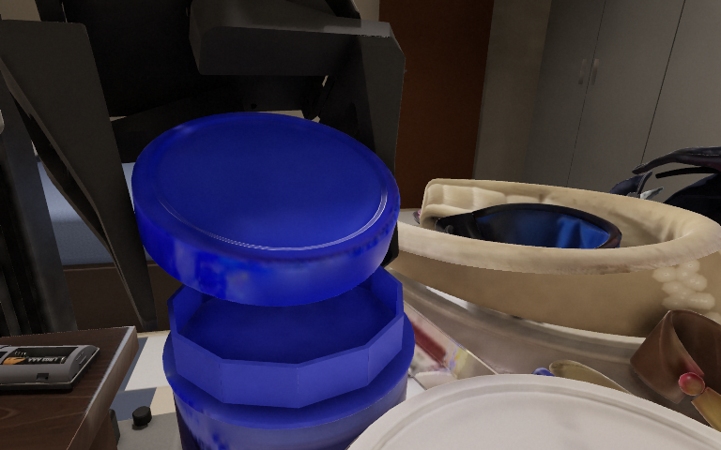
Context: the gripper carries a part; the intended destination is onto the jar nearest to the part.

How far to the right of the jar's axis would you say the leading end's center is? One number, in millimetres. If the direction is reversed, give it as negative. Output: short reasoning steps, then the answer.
Leading end at x=273, y=210, jar at x=291, y=291
Gap along the axis ≈ 21.6 mm
Pushed straight on, it lands at x=276, y=272
Its miss has a component of 14.3 px to the left
Scale that way ≈ 3.23 px/mm
Offset = 14.3 / 3.23 = 4.4 mm
=> -4.4

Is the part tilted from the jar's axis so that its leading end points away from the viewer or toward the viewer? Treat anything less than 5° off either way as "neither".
Away

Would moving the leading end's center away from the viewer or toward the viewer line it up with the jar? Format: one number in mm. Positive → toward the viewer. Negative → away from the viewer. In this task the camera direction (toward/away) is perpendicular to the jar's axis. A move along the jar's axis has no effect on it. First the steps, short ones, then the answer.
Leading end at x=273, y=210, jar at x=291, y=291
Gap along the axis ≈ 21.6 mm
Pushed straight on, it lands at x=276, y=272
Its miss has a component of 19.9 px away from the viewer
Scale that way ≈ 1.5 px/mm
Offset = 19.9 / 1.5 = 13.3 mm
=> 13.3

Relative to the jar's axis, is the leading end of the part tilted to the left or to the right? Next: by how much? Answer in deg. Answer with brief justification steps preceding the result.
Leading end at x=273, y=210
10 mm back along its center line: x=275, y=183
If it were straight, that would be at x=271, y=178
The difference has a component of 4.0 px to the right
At about 3.42 px/mm, that's 4.0 / 3.42 = 1.2 mm
Its back end leans asin(1.2 / 10) = 7° that way, so its leading end points to the left
=> 7° left
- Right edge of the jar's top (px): x=402, y=283
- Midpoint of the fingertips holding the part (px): x=286, y=291
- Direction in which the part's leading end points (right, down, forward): [-0.20, 0.76, 0.62]
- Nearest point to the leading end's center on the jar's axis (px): x=289, y=224
